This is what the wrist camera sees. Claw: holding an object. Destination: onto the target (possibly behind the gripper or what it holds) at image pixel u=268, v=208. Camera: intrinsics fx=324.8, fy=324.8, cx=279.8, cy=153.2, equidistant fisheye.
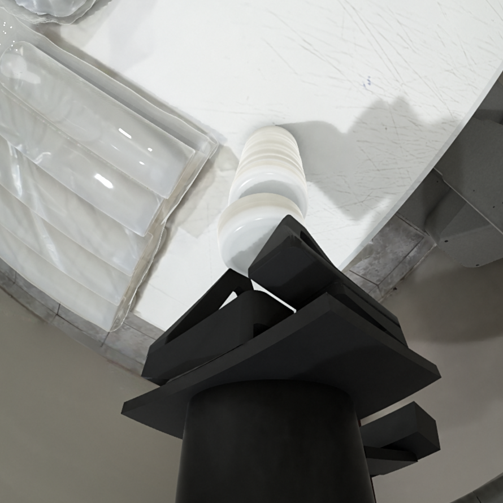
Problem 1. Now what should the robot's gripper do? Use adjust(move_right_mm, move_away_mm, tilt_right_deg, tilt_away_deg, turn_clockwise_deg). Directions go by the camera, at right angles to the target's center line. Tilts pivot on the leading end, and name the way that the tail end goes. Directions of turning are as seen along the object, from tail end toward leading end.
adjust(4.0, -7.5, -11, -10, 0)

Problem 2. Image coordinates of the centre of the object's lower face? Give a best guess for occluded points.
(260, 228)

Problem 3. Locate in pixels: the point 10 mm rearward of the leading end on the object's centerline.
(262, 239)

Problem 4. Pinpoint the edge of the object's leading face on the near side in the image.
(264, 192)

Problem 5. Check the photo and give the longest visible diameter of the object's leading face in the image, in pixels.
87 px

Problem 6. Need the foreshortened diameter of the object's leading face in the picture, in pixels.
64 px

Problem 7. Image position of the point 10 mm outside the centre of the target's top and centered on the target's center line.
(267, 216)

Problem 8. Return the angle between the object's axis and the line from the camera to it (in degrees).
42 degrees

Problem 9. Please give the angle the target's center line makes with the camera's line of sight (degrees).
27 degrees

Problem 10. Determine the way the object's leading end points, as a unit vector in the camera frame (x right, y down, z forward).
[-0.19, -0.47, 0.86]

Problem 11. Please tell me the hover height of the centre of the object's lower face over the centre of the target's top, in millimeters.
12.8 mm

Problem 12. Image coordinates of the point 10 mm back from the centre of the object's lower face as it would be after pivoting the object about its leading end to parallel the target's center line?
(259, 237)

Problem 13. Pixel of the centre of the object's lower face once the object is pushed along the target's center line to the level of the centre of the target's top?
(261, 218)
